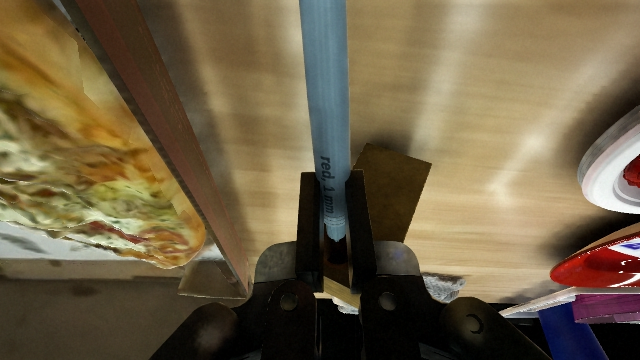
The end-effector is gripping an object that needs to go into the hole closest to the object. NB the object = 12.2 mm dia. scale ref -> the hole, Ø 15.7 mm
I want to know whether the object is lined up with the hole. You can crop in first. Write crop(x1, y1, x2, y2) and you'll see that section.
crop(280, 190, 380, 290)
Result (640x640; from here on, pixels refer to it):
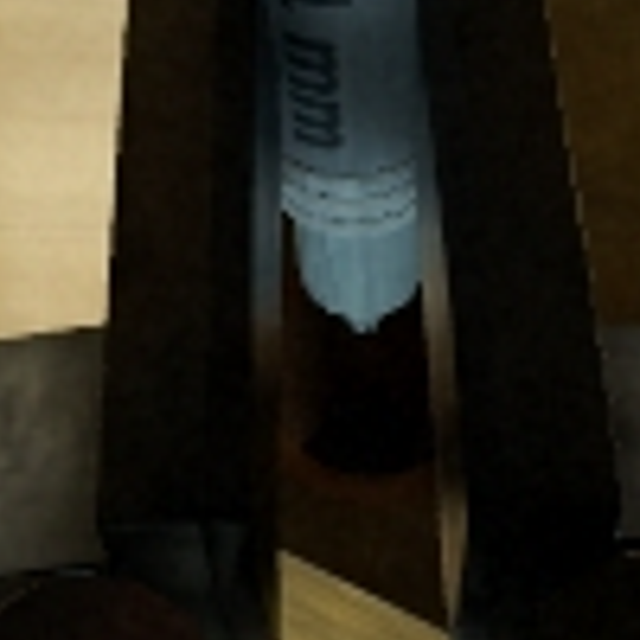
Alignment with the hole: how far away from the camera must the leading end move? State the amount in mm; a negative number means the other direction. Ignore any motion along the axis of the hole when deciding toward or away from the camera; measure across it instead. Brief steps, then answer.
Leading end at x=365, y=322, hole at x=371, y=372
Gap along the axis ≈ 2.6 mm
Pushed straight in, it lands at x=366, y=335
Its miss has a component of 36.9 px away from the camera
Scale that way ≈ 12.72 px/mm
Offset = 36.9 / 12.72 = 2.9 mm
Final answer: -2.9
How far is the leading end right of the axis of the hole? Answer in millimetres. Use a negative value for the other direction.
-0.2
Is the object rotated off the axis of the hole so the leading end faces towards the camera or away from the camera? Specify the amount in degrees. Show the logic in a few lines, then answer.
If it were straight, the object would be seen about 22° from end-on
It's seen about 27° from end-on
Its rear end leans 27 - 22 = 5° away from the camera, so its leading end points towards the camera
Final answer: 5 degrees towards
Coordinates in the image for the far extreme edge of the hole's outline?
x=365, y=274
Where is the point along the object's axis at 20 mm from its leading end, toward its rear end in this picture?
x=356, y=183
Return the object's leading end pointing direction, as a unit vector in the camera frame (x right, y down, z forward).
[0.08, 0.63, 0.77]
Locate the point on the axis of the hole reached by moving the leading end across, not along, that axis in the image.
x=370, y=360
